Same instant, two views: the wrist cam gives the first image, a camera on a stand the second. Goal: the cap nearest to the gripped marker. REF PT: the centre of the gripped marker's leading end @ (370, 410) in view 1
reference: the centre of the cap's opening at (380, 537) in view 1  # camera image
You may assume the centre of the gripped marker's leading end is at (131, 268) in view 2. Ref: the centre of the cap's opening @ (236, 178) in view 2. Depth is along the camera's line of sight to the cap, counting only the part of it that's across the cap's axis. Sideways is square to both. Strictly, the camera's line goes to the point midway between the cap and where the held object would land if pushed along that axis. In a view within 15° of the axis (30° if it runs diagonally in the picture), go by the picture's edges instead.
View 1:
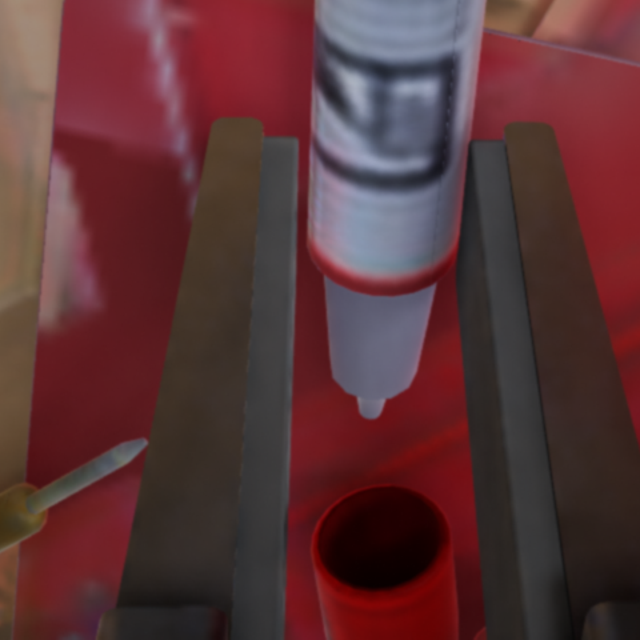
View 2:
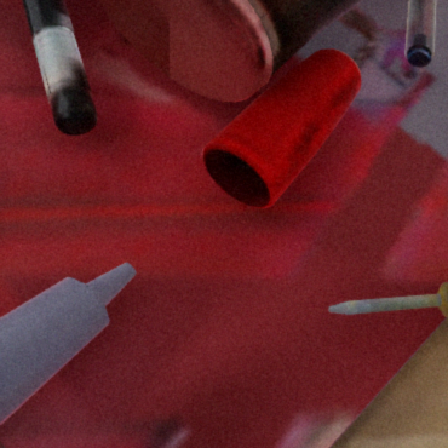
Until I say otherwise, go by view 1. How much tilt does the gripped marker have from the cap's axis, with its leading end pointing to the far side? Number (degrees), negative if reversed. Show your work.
If it were straight, the gripped marker would be seen about 45° from end-on
It's seen about 40° from end-on
Its rear end leans 45 - 40 = 5° to the near side, so its leading end points to the far side
=> +5
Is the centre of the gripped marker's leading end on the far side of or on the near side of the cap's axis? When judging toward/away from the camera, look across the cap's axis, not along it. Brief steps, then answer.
View 1: leading end at (370, 410), cap at (380, 537)
View 2: leading end at (131, 268), cap at (236, 178)
Let g be the gap along the axis, d the offset away from view 1's camera, and s the offset to the right in view 1
s ≈ 0.4 mm
In view 1 it looks 12.5 mm out along the axis: 0.65 g + 0.76 d = 12.5
In view 2 it looks 19.7 mm out along the axis: 0.9 g + 0.36 d + 0.24 s = 19.7
Solving: g = 23.1 mm, d = -3.3 mm
=> Near side
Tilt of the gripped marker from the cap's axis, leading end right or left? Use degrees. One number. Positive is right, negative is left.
-8
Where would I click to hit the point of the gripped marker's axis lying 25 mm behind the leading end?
(385, 236)
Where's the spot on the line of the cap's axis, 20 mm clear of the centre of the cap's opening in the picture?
(366, 409)
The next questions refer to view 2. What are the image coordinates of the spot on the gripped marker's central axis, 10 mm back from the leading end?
(66, 316)
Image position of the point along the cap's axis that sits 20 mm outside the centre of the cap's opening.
(153, 265)
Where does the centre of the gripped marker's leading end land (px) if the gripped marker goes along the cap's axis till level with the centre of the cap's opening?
(231, 167)
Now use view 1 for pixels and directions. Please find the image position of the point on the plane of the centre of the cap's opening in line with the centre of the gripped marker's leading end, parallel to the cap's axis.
(386, 558)
